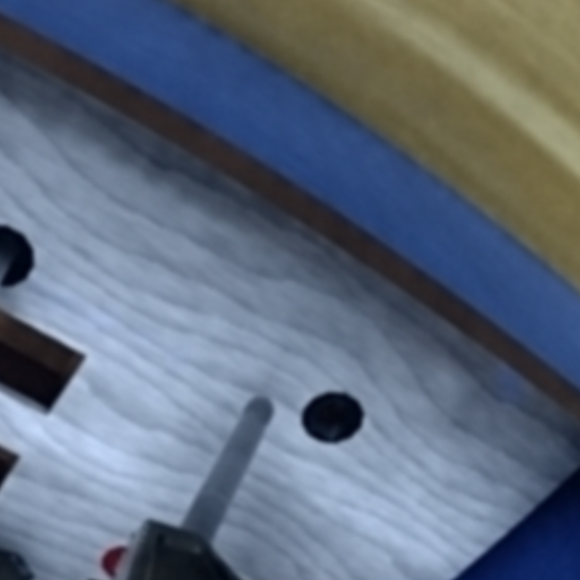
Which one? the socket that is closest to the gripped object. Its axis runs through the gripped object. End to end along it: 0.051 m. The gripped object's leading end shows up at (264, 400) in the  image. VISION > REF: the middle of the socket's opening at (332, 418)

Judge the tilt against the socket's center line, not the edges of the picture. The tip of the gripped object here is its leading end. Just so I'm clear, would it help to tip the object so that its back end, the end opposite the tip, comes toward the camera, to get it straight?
No
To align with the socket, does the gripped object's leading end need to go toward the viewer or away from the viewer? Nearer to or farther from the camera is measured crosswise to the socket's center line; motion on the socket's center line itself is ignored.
Away
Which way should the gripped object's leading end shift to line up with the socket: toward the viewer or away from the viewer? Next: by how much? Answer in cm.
Away, 1.4 cm
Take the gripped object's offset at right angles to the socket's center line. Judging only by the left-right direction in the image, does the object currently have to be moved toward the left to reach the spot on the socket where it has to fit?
No
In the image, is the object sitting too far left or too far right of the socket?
Left
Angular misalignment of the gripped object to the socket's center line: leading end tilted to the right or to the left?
Right
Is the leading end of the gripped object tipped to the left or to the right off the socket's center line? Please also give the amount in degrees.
Right, 14 degrees
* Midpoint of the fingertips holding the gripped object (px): (132, 563)
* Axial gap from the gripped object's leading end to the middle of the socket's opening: 1.4 cm
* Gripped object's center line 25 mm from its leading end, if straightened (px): (268, 526)
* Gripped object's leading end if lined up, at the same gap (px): (340, 475)
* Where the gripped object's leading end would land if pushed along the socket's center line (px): (262, 346)
